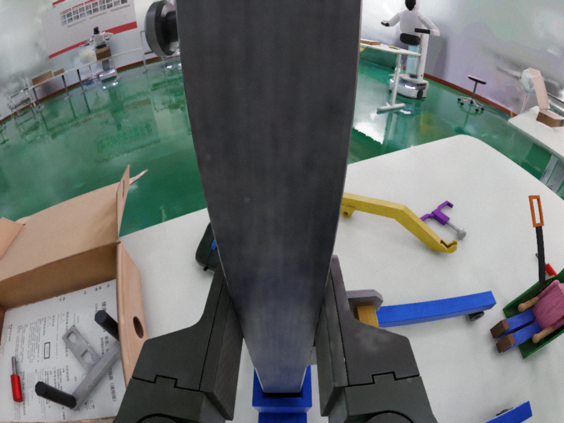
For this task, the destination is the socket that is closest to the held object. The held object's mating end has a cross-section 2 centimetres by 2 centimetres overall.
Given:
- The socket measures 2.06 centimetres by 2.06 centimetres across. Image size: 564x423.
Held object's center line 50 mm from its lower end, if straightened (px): (280, 349)
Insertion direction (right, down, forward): [0.01, 0.75, 0.67]
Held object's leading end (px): (281, 376)

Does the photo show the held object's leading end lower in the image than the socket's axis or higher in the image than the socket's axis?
Higher

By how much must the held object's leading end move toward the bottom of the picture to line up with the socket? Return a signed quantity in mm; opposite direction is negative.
2.0

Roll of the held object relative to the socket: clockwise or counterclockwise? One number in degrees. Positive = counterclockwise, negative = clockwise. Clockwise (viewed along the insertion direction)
1

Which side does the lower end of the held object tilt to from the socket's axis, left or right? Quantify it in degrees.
0°

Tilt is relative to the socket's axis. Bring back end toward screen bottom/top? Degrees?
Toward screen bottom, 2°

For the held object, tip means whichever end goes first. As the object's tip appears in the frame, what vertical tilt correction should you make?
Tip tilted up
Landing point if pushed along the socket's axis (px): (281, 376)
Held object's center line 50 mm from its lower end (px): (280, 344)
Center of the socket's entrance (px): (282, 380)
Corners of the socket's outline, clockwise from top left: (263, 362), (301, 362), (301, 398), (262, 397)
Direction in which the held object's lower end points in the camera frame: [0.01, 0.77, 0.64]
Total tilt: 2°
